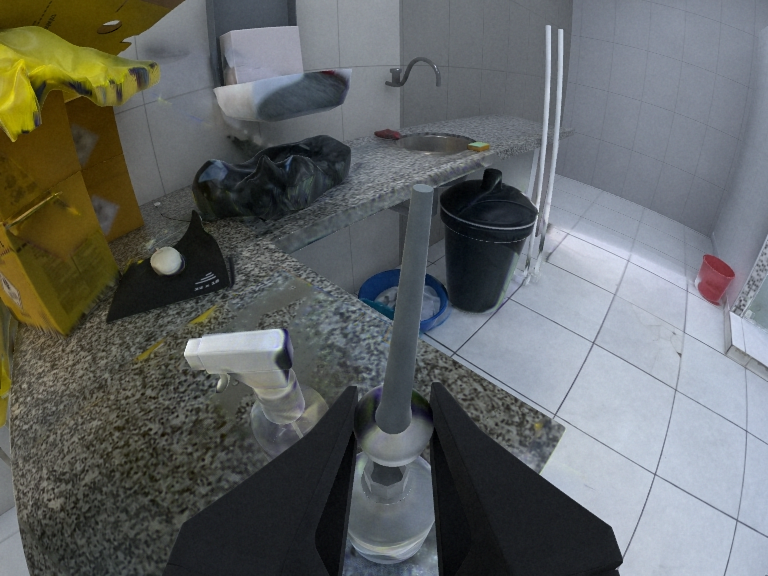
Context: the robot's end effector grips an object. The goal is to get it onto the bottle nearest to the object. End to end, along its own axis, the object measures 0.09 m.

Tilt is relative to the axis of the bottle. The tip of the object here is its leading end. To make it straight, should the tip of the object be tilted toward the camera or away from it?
The tip should be tilted 17.2° toward the camera.
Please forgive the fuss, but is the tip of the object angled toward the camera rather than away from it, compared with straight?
No
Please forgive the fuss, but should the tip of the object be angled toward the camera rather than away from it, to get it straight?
Yes
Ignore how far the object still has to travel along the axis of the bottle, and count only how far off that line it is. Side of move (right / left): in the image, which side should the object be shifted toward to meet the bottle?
Left
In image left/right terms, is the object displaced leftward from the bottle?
No
